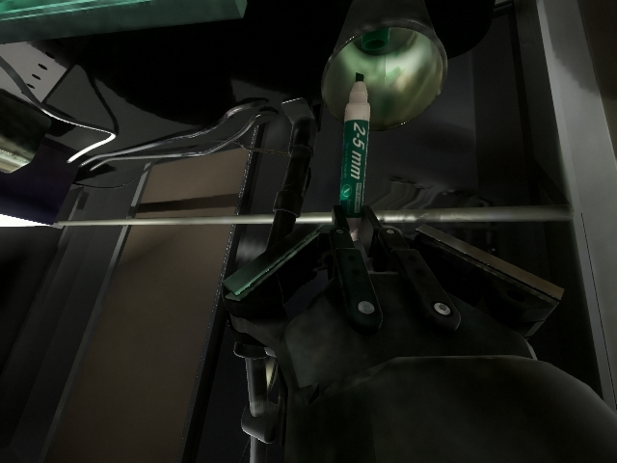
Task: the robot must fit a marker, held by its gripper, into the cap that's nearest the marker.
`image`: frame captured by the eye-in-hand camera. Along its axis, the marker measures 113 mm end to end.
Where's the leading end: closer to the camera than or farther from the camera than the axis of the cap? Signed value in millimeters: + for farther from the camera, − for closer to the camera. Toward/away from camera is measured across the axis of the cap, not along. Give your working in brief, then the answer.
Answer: Leading end at (359,72), cap at (374,44)
Gap along the axis ≈ 14.4 mm
Pushed straight in, it lands at (360,46)
Its miss has a component of 0.1 px farther from the camera
Scale that way ≈ 0.73 px/mm
Offset = 0.1 / 0.73 = 0.1 mm
Final answer: 0.1

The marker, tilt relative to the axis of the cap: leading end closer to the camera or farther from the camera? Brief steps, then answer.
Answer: If it were straight, the marker would be seen about 73° from end-on
It's seen about 67° from end-on
Its rear end leans 73 - 67 = 6° closer to the camera, so its leading end points farther from the camera
Final answer: farther

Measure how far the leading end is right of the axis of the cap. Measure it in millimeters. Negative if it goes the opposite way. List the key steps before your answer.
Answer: Leading end at (359,72), cap at (374,44)
Gap along the axis ≈ 14.4 mm
Pushed straight in, it lands at (360,46)
Its miss has a component of 14.3 px left
Scale that way ≈ 1.63 px/mm
Offset = 14.3 / 1.63 = 8.8 mm
Final answer: -8.8

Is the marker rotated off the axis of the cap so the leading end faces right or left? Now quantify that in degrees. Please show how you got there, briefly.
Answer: Leading end at (359,72)
50 mm back along its center line: (353,152)
If it were straight, that would be at (355,152)
The difference has a component of 1.1 px left
At about 1.42 px/mm, that's 1.1 / 1.42 = 0.8 mm
Its rear end leans asin(0.8 / 50) = 1° that way, so its leading end points right
Final answer: 1° right

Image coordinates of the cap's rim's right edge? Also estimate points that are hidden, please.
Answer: (385,43)

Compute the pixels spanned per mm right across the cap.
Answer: 1.6

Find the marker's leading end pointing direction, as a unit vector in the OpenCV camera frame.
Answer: [0.03, -0.98, -0.21]

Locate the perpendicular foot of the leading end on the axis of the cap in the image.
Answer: (372,71)
